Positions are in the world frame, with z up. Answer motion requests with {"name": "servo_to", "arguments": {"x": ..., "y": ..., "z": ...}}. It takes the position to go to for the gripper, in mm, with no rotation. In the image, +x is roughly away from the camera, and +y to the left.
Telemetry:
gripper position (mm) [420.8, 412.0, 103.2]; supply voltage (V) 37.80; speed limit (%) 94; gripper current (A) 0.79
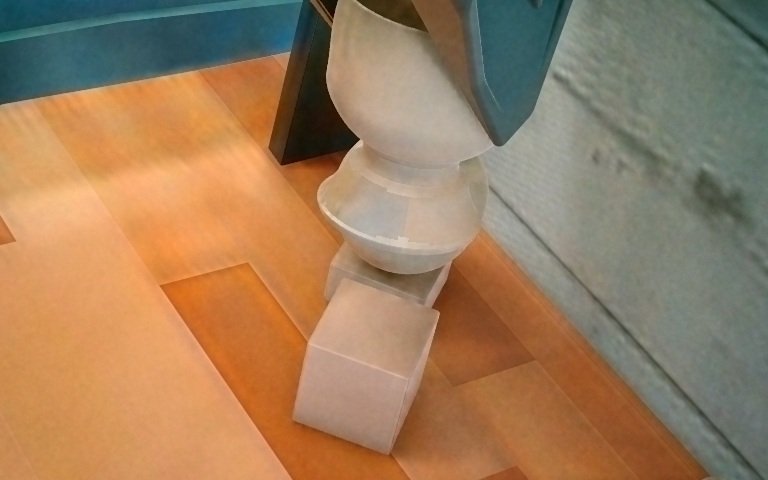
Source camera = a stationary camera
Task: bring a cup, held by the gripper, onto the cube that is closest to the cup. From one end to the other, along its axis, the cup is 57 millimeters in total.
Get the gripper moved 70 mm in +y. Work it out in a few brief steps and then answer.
Now at [420.8, 412.0, 103.2]
Move by [0.0, 70.0, 0.0]
x: 420.8 + 0.0 = 420.8
y: 412.0 + 70.0 = 482.0
z: 103.2 + 0.0 = 103.2
Answer: {"name": "servo_to", "arguments": {"x": 420.8, "y": 482.0, "z": 103.2}}

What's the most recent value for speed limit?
94%
